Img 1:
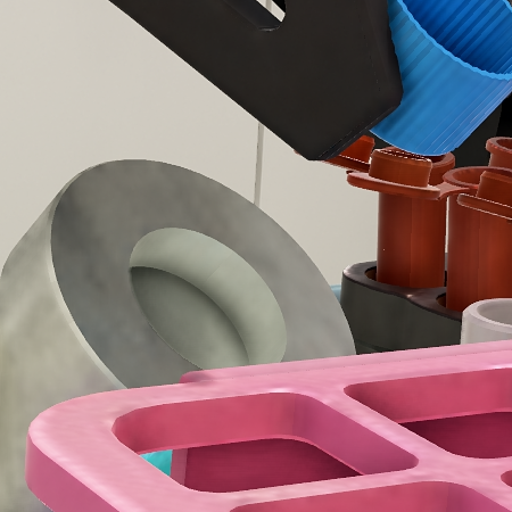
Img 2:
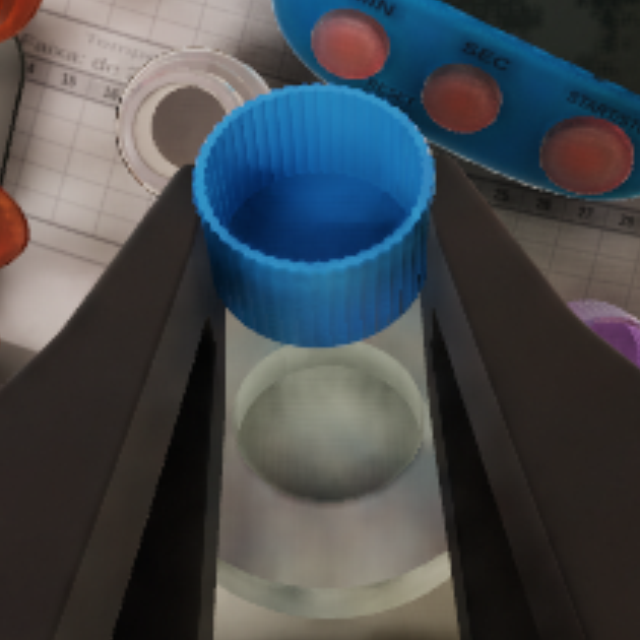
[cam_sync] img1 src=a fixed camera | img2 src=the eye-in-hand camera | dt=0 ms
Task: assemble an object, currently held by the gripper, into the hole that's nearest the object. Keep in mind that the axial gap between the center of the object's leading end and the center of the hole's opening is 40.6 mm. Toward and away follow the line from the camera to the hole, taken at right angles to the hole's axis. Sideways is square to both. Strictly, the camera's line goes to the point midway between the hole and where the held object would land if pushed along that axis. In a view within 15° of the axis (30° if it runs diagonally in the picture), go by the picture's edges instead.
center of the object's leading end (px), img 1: (387, 90)
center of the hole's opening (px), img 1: (209, 302)
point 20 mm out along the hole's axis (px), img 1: (296, 207)
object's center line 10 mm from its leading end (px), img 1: (438, 34)
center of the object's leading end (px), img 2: (319, 258)
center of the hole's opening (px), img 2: (328, 417)
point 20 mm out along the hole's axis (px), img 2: (325, 343)
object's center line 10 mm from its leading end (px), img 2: (315, 199)
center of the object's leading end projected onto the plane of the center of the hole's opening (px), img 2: (327, 429)
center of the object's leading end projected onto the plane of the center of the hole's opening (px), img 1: (203, 291)

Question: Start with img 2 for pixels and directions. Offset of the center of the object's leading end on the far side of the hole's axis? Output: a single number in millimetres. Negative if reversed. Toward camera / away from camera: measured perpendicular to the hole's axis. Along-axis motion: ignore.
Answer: -1.7

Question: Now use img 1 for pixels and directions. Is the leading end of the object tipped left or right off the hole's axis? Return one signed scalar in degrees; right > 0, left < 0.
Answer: 0
